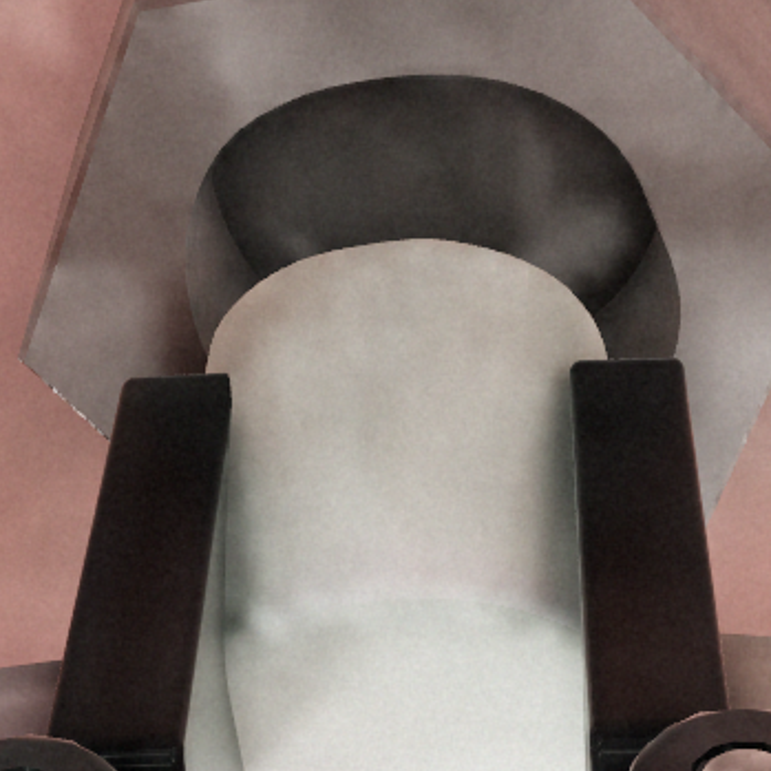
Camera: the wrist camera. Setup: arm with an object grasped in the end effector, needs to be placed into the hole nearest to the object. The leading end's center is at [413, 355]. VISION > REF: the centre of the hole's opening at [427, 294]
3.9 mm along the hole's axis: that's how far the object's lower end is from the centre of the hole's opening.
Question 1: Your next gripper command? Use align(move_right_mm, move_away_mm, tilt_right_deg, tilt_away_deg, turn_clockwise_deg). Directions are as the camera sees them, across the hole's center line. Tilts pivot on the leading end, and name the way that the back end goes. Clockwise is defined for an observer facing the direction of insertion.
align(0.9, -2.5, -1, -19, 0)
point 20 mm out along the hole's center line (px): [424, 467]
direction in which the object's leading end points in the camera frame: [-0.01, -0.66, 0.75]
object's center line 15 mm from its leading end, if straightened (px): [409, 488]
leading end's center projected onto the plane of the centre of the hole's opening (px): [414, 323]
